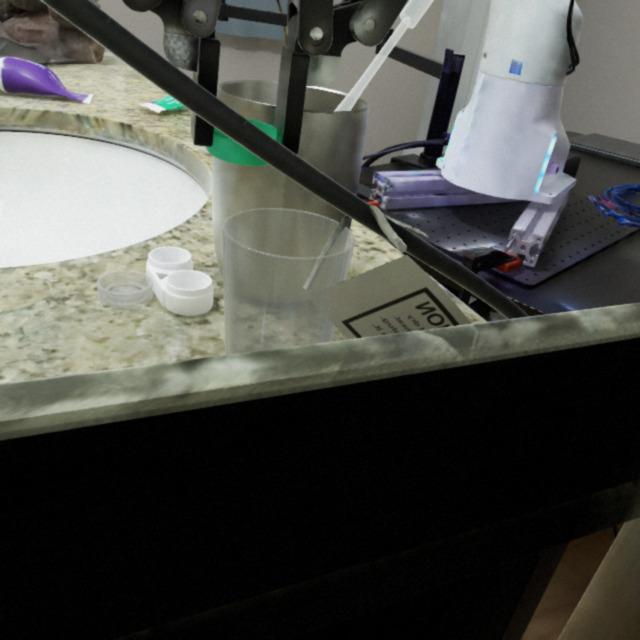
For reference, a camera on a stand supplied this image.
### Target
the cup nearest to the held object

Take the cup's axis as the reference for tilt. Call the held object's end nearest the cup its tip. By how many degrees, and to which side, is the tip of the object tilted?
2.5° to the left
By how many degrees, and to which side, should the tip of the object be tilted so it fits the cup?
2.5° to the right
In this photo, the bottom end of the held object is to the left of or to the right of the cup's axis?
Left
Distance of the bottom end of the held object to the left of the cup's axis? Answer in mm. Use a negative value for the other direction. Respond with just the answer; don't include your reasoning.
20.9
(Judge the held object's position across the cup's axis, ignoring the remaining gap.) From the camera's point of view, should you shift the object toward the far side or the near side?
The near side
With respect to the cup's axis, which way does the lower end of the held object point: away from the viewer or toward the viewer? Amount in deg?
Away, 5.0 degrees
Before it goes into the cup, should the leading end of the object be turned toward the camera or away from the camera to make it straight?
toward
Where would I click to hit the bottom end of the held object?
(243, 152)
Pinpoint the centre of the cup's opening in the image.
(289, 230)
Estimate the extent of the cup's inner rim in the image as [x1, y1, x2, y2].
[226, 208, 350, 257]
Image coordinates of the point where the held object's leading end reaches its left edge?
(205, 146)
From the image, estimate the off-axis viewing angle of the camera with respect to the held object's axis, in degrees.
70.4 degrees
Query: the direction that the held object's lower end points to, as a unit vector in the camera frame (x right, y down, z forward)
[-0.17, 0.81, 0.56]
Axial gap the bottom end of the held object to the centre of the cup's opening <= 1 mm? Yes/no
No
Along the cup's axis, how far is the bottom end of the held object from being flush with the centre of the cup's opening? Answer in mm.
23.9 mm
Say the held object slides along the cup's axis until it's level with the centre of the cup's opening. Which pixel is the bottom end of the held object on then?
(240, 209)
